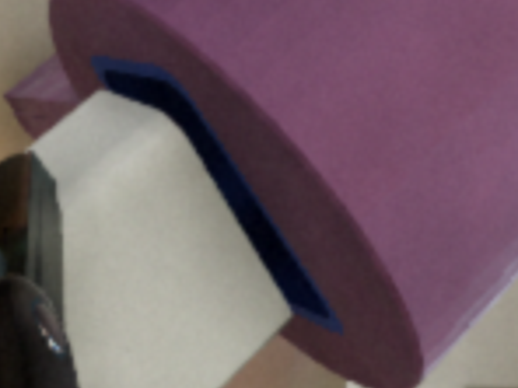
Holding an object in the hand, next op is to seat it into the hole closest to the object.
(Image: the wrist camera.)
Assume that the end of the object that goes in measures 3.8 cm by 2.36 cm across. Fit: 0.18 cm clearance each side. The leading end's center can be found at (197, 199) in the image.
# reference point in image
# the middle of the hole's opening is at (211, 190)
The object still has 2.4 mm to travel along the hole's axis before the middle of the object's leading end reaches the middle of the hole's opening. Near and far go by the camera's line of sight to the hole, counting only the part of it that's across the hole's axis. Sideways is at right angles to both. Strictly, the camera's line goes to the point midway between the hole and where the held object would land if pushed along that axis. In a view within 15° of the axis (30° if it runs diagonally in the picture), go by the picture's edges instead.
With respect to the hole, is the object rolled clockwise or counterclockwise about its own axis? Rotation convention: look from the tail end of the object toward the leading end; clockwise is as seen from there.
clockwise
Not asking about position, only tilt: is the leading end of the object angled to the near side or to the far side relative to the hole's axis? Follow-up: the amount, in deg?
0°
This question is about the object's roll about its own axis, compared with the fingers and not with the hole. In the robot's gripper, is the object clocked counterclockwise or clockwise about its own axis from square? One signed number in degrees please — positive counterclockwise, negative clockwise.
-2
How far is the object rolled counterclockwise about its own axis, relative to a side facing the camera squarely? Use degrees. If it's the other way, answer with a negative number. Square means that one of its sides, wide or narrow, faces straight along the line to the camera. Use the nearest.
-31
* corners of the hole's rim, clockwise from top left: (95, 68), (175, 80), (341, 326), (241, 277)
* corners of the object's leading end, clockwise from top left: (95, 82), (172, 112), (307, 325), (218, 270)
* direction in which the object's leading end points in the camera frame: [0.75, -0.58, 0.31]
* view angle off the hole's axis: 75°
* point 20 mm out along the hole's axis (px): (106, 285)
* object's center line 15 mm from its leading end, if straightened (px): (119, 271)
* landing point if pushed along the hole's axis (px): (210, 188)
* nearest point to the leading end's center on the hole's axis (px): (199, 201)
